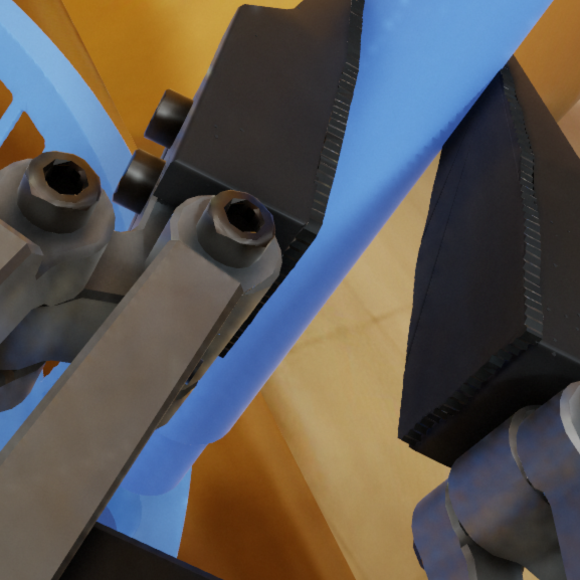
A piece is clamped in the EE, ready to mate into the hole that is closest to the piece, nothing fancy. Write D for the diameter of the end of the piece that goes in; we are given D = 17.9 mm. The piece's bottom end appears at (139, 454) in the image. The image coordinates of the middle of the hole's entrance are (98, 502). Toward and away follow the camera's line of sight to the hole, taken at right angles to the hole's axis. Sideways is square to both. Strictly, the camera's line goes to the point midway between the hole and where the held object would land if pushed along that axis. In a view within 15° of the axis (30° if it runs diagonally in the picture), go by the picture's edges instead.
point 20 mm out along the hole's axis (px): (140, 451)
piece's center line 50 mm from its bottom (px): (256, 280)

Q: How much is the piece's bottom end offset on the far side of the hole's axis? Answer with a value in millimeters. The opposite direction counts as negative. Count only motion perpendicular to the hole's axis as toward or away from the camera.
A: 0.5

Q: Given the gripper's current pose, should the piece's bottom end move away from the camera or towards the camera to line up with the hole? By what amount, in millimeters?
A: towards, 0.5 mm
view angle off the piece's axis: 39°
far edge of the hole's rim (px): (123, 471)
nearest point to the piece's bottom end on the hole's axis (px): (137, 455)
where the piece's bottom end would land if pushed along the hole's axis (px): (100, 501)

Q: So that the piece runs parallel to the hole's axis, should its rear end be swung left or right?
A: right

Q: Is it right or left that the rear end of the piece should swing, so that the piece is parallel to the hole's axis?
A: right
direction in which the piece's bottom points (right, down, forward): [-0.41, 0.72, 0.56]
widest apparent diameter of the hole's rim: 96 px
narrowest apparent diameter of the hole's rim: 81 px
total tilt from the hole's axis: 4°
